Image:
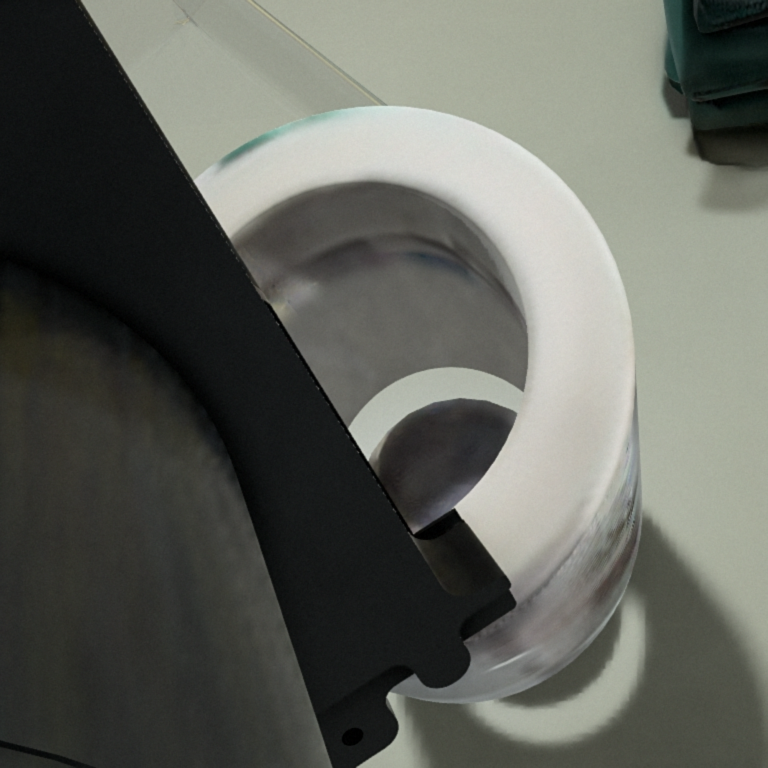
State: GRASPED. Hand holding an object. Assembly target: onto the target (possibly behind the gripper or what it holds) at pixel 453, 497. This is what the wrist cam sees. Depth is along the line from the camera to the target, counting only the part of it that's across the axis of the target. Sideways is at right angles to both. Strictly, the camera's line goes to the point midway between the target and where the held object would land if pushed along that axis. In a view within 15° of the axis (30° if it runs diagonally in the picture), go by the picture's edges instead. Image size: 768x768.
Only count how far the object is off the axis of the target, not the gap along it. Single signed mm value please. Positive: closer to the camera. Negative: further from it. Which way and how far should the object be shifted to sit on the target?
-2.1
